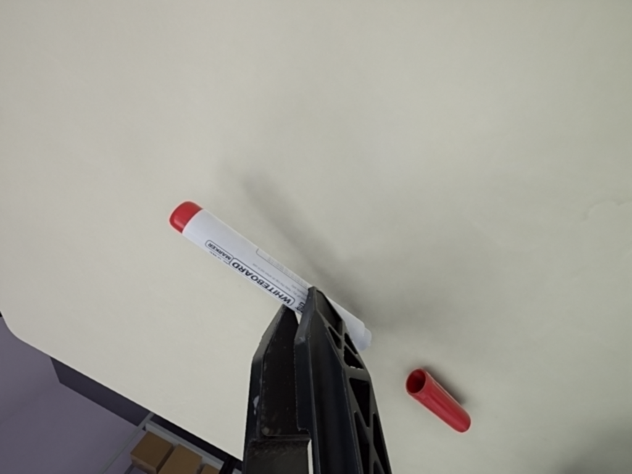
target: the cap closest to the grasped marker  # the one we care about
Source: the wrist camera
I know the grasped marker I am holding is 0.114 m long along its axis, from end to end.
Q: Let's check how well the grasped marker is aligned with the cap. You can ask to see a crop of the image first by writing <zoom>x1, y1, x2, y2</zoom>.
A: <zoom>300, 320, 440, 460</zoom>
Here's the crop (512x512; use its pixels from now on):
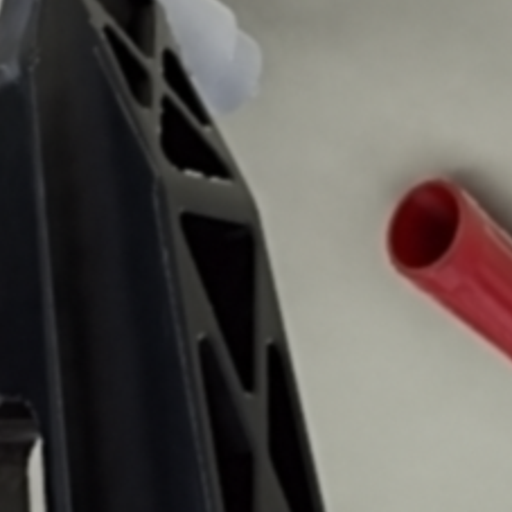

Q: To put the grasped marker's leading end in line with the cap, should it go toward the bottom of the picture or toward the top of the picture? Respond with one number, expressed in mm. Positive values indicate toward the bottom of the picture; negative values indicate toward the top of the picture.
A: -1.5

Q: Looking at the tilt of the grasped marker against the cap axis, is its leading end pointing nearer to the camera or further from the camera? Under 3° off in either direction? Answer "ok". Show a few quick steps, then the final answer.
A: If it were straight, the grasped marker would be seen about 63° from end-on
It's seen about 55° from end-on
Its rear end leans 63 - 55 = 8° nearer to the camera, so its leading end points further from the camera
Answer: further

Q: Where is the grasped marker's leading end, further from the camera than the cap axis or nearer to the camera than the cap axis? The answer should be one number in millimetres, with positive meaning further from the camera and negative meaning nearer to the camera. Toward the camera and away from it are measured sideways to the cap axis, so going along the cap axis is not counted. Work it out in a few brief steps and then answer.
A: Leading end at (255, 91), cap at (424, 226)
Gap along the axis ≈ 34.8 mm
Pushed straight in, it lands at (430, 244)
Its miss has a component of 15.2 px nearer to the camera
Scale that way ≈ 5.07 px/mm
Offset = 15.2 / 5.07 = 3.0 mm
Answer: -3.0

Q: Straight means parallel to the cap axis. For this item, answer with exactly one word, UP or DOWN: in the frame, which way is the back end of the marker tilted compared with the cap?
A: DOWN

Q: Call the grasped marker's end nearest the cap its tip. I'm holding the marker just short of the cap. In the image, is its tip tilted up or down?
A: Up
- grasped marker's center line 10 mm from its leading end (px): (204, 55)
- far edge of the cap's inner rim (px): (401, 206)
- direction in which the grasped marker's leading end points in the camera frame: [0.77, 0.60, 0.20]
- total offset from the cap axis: 3.3 mm
